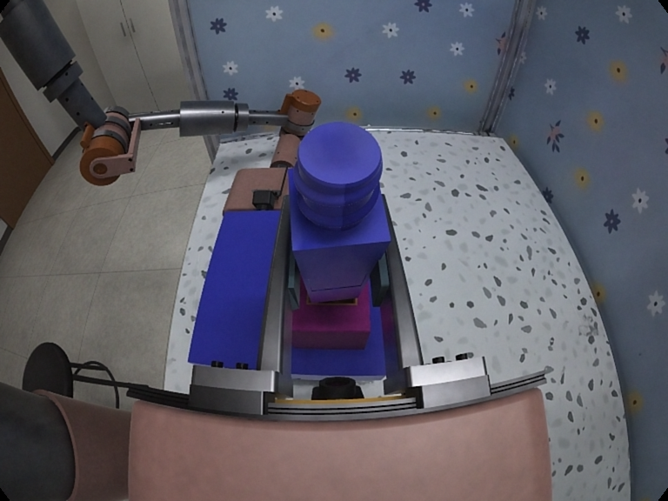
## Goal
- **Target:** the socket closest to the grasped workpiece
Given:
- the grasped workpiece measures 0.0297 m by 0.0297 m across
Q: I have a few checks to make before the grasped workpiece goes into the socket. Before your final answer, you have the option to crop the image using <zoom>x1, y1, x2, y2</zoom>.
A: <zoom>250, 90, 470, 310</zoom>
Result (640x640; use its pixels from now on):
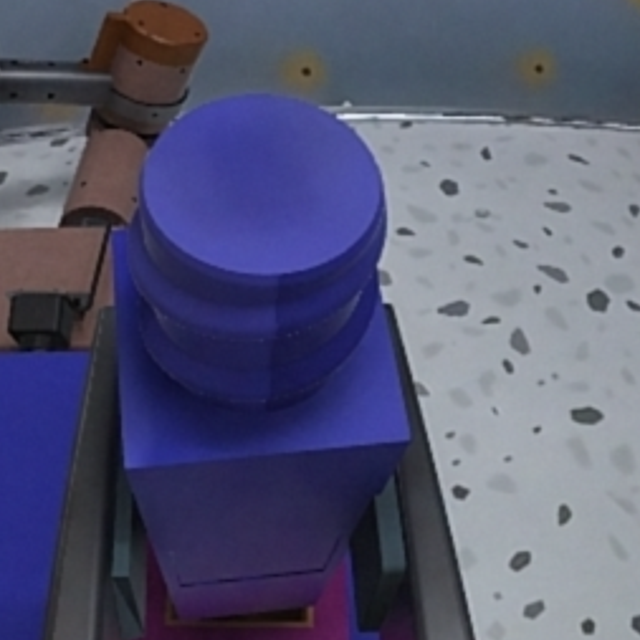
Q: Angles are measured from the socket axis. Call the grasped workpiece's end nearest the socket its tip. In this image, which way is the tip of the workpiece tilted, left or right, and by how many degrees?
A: Left, 2 degrees
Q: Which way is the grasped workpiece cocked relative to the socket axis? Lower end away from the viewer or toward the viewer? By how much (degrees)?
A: 14 degrees away
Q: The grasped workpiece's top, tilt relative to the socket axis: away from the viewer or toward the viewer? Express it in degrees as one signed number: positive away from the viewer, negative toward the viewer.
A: -14
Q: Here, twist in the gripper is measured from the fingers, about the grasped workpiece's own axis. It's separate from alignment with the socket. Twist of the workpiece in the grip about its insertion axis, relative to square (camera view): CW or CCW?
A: CCW
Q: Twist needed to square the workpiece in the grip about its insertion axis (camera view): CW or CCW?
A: CW
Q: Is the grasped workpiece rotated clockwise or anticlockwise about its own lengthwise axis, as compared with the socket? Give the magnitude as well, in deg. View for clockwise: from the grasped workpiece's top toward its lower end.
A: 8 degrees anticlockwise
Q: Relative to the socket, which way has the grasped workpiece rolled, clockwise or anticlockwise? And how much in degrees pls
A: 8 degrees anticlockwise
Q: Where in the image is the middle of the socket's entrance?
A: [240, 560]
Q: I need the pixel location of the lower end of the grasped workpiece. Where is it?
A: [239, 548]
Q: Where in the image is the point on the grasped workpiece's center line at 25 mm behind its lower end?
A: [241, 517]
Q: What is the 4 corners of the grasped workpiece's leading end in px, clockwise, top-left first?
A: [167, 491], [297, 478], [314, 606], [179, 620]
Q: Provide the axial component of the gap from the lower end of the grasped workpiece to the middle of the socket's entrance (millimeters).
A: 6.2
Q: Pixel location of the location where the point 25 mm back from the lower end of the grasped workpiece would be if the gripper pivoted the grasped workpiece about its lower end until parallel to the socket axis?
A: [236, 489]
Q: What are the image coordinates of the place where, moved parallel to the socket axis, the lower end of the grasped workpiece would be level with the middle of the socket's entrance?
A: [240, 560]
